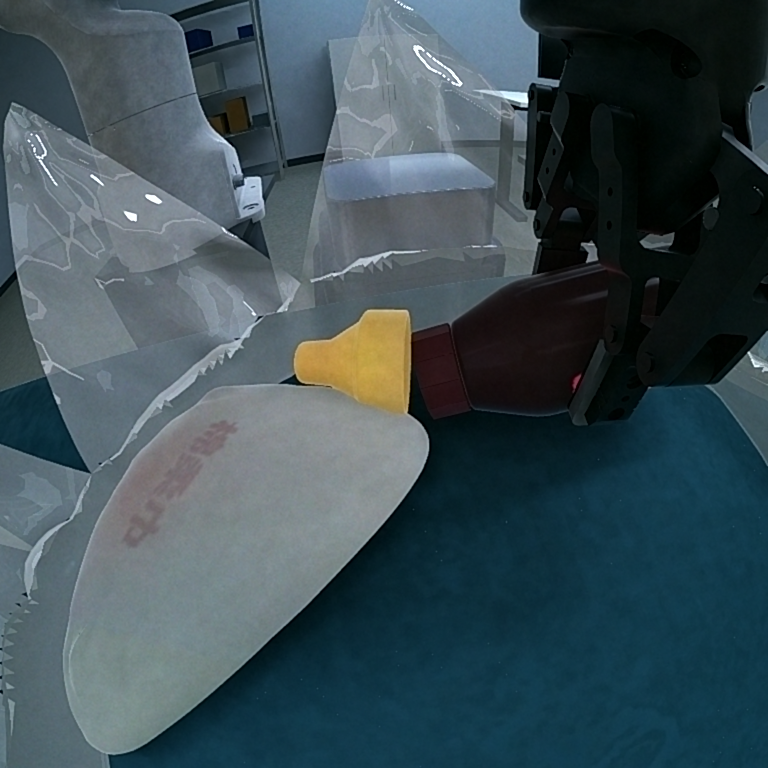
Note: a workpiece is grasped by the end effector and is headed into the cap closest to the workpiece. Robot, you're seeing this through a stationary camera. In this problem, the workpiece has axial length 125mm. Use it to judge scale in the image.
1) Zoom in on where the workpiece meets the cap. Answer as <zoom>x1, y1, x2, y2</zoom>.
<zoom>330, 180, 670, 520</zoom>
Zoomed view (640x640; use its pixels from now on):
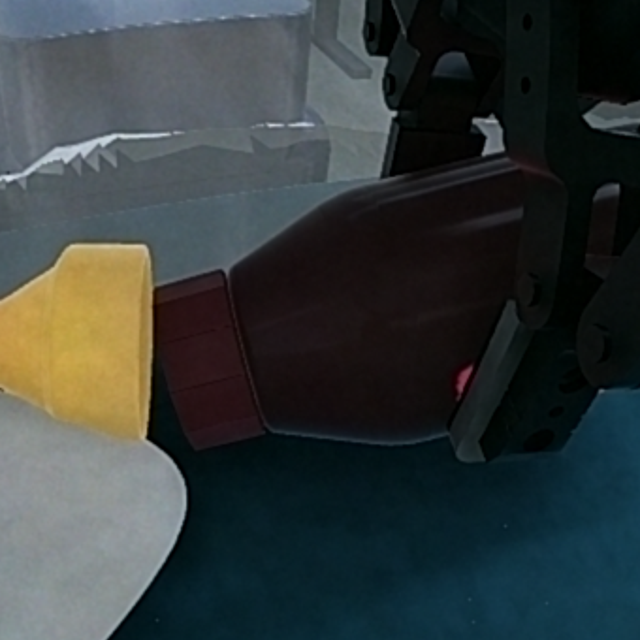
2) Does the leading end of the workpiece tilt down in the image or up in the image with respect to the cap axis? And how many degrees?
down, 16°
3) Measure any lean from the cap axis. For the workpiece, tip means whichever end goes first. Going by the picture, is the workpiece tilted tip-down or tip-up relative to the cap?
tip-down
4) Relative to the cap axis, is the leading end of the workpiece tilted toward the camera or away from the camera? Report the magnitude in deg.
away, 8°
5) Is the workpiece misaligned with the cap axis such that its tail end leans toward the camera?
yes
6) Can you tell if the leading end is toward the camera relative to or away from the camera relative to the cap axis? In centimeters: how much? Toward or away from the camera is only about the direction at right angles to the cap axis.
Can't tell exactly from this view: somewhere between 0.20 cm away and 2.60 cm away. A closer look or another angle would help.
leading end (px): [177, 368]
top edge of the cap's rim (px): [147, 255]
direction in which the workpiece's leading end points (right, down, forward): [-0.93, 0.24, 0.26]
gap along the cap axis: 0.67 cm
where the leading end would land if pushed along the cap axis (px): [147, 367]
